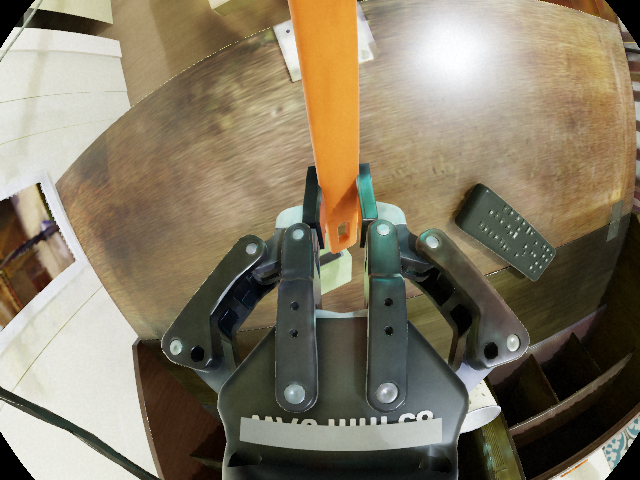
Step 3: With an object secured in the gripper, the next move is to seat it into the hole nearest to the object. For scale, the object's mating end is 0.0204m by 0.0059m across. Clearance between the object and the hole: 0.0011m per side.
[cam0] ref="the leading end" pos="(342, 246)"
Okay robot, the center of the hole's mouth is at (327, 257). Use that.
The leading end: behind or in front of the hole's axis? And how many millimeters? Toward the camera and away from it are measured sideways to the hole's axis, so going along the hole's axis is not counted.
In front, 6.9 mm
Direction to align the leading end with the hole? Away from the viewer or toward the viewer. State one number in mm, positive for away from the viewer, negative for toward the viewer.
6.9
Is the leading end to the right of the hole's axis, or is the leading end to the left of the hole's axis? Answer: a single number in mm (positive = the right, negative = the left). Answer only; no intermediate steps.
12.5
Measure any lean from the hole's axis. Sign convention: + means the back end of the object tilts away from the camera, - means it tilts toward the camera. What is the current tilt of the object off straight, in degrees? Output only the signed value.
-9
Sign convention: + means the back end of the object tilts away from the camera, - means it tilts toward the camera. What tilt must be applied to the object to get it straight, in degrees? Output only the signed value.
+9
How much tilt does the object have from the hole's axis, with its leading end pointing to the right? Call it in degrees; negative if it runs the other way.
1
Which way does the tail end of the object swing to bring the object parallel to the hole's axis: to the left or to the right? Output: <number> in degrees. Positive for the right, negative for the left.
1
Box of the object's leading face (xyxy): [330, 237, 355, 255]
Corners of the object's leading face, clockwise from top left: (330, 248), (351, 237), (355, 244), (333, 255)
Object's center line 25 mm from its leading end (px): (341, 231)
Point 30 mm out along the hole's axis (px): (325, 237)
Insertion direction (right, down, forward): [0.09, 0.55, 0.83]
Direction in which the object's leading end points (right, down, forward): [0.11, 0.42, 0.90]
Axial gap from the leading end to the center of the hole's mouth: 26.9 mm
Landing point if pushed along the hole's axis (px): (343, 263)
